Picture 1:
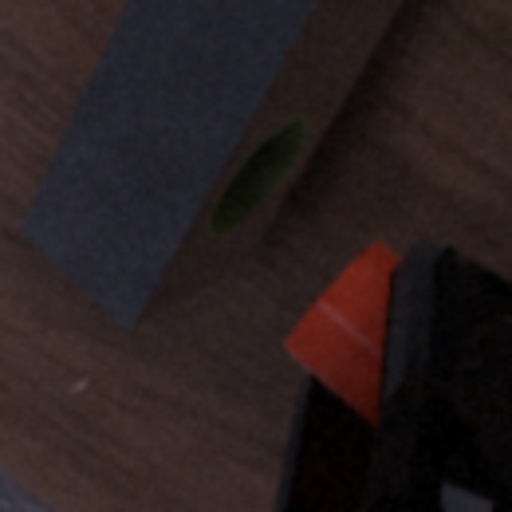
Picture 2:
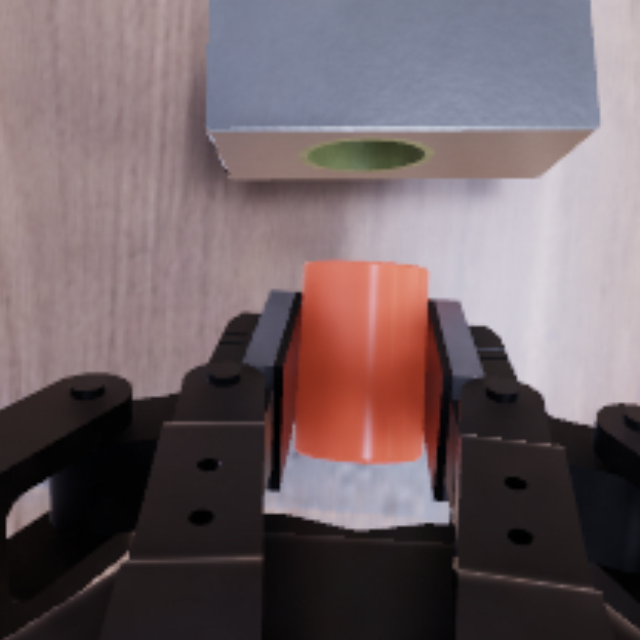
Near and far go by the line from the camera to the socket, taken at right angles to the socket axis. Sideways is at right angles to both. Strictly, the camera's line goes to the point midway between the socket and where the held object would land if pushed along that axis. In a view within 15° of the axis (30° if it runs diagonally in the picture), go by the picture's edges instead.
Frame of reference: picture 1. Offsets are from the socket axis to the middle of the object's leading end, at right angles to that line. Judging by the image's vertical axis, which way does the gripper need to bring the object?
Up
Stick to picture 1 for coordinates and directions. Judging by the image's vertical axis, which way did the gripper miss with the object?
Down
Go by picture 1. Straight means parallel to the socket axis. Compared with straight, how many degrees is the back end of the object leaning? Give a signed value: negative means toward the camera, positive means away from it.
+3.3°
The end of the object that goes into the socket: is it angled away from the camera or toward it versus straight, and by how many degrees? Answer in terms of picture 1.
Toward the camera, 3.3°
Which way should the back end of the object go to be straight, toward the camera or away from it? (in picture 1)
Toward the camera, by 3.3°.
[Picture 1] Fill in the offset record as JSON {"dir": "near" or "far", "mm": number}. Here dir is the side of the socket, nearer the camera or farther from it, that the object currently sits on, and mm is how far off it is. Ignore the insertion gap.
{"dir": "near", "mm": 11}
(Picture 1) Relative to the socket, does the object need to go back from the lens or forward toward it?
Back from the lens, 11 mm.
